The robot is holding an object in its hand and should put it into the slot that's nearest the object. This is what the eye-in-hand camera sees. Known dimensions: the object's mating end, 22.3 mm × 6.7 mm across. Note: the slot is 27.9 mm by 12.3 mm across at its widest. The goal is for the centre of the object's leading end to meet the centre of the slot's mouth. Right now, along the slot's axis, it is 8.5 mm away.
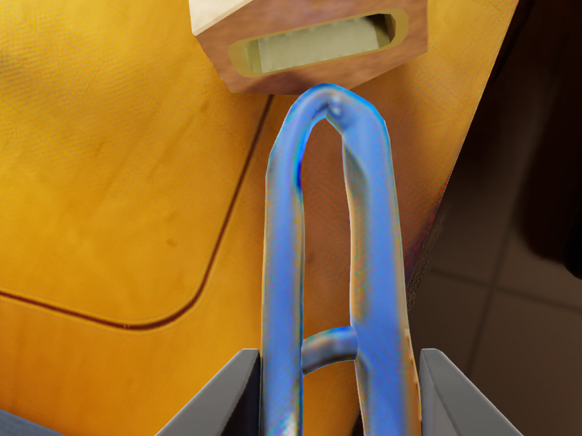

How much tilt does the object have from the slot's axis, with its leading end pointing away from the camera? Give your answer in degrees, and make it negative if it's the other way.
-5.8
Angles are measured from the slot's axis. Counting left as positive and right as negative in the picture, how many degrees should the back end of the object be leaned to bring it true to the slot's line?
-8.3°
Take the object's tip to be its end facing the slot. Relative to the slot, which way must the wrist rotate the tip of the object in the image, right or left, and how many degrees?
Left, 8.3 degrees
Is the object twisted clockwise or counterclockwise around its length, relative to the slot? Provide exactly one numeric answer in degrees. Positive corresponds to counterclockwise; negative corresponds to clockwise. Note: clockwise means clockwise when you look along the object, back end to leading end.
-7.5
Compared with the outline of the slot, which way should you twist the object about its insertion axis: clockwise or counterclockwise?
Twist it counterclockwise.
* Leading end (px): (327,87)
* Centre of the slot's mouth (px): (319,44)
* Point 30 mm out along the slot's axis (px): (347,202)
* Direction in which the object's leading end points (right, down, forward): [-0.02, -0.97, 0.25]
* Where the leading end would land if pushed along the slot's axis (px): (319,44)
